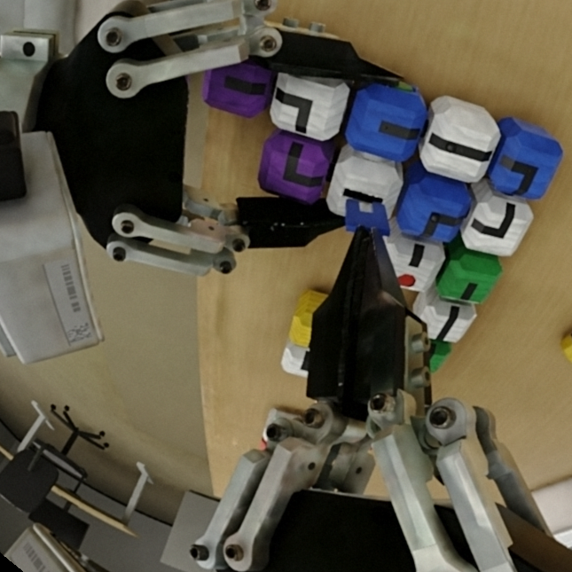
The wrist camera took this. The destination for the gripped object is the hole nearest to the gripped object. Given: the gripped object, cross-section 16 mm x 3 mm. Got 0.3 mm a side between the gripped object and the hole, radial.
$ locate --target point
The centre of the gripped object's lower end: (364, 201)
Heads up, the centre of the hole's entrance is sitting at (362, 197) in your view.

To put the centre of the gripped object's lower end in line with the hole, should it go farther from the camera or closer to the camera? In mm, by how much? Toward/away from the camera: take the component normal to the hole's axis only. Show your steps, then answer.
Leading end at (364, 201), hole at (362, 197)
Gap along the axis ≈ 3.0 mm
Pushed straight in, it lands at (365, 198)
Its miss has a component of 0.1 px farther from the camera
Scale that way ≈ 2.1 px/mm
Offset = 0.1 / 2.1 = 0.0 mm
=> 0.0 mm

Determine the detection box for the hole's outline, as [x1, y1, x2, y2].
[342, 188, 383, 207]

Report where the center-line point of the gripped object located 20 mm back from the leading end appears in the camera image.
(368, 227)

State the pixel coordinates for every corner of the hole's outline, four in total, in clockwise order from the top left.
(344, 188), (383, 199), (380, 207), (342, 196)

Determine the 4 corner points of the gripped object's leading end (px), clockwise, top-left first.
(346, 196), (383, 201), (382, 206), (345, 201)

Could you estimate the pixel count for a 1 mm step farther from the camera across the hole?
2.1

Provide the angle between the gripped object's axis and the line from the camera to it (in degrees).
29°
